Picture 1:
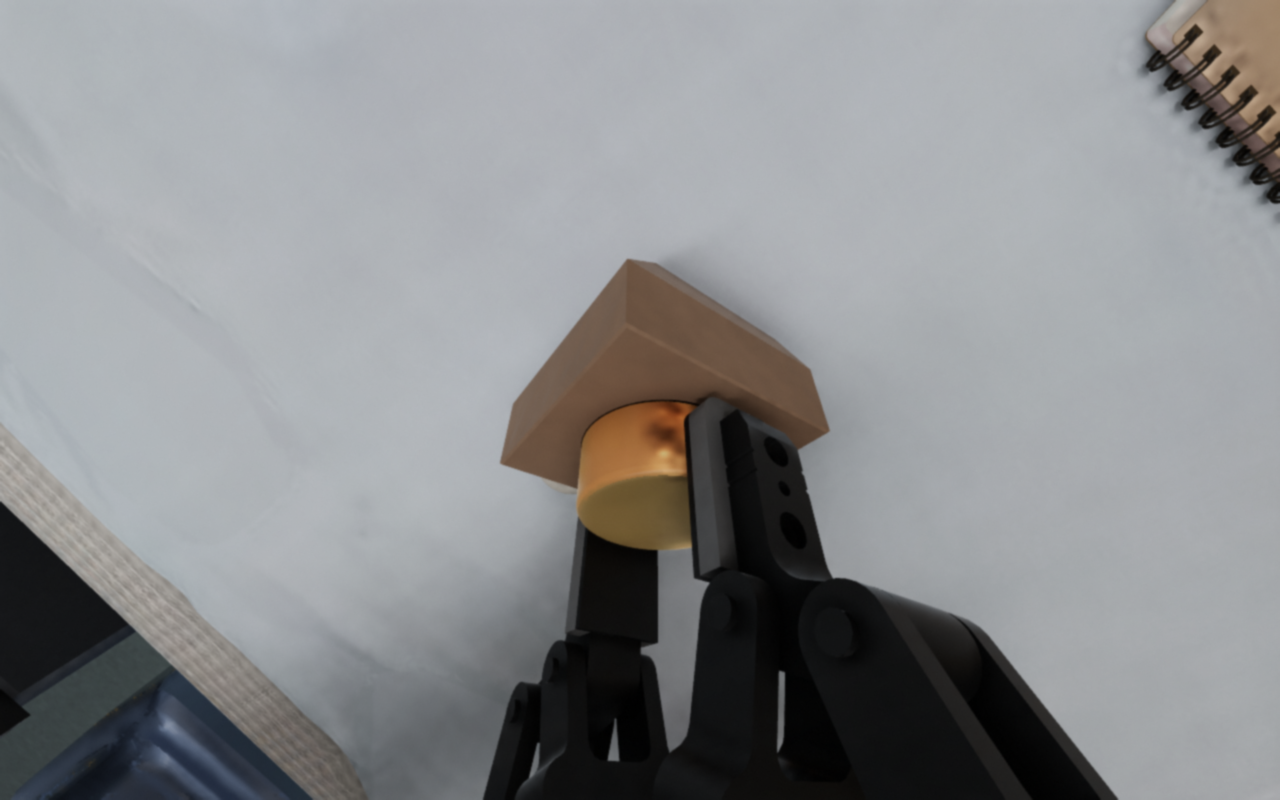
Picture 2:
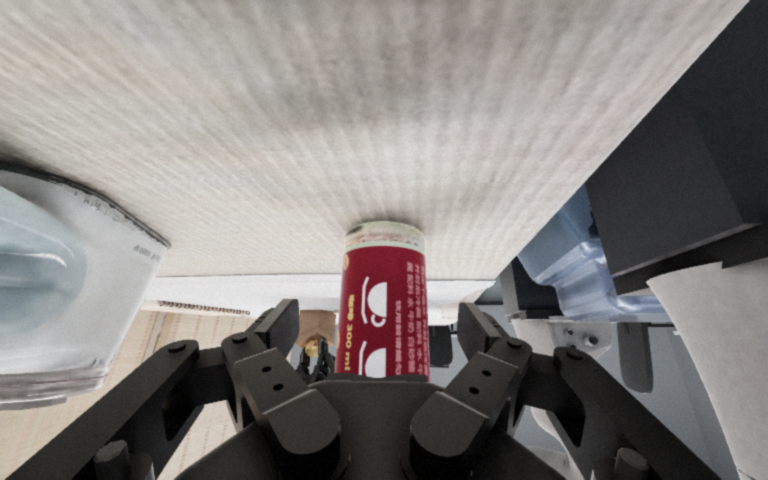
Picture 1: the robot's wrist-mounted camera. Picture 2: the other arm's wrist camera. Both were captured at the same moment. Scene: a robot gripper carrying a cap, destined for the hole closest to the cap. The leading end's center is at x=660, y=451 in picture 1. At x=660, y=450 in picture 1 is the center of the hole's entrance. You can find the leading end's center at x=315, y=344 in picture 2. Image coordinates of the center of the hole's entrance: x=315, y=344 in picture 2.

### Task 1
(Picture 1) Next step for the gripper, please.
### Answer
It's lined up and straight, so slide it straight in.
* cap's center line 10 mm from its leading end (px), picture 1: x=661, y=485
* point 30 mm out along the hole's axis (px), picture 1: x=665, y=565
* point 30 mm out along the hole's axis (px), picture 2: x=314, y=356
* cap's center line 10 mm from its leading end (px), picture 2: x=314, y=348
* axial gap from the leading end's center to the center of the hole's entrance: 0 mm
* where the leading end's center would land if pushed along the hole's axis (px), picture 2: x=315, y=344
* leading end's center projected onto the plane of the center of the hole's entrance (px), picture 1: x=660, y=449
